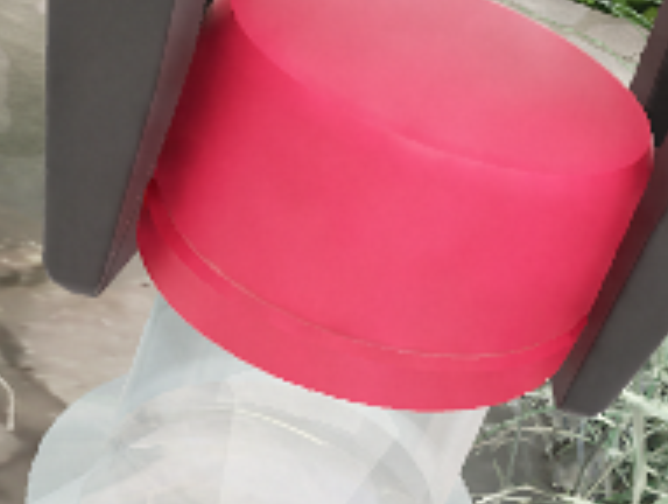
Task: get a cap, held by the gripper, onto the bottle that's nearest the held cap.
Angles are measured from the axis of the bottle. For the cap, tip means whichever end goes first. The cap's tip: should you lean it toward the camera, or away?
toward
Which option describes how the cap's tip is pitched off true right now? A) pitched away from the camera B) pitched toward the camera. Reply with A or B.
A
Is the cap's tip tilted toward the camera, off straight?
No.
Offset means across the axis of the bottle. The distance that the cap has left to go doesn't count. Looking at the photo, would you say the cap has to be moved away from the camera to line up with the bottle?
No
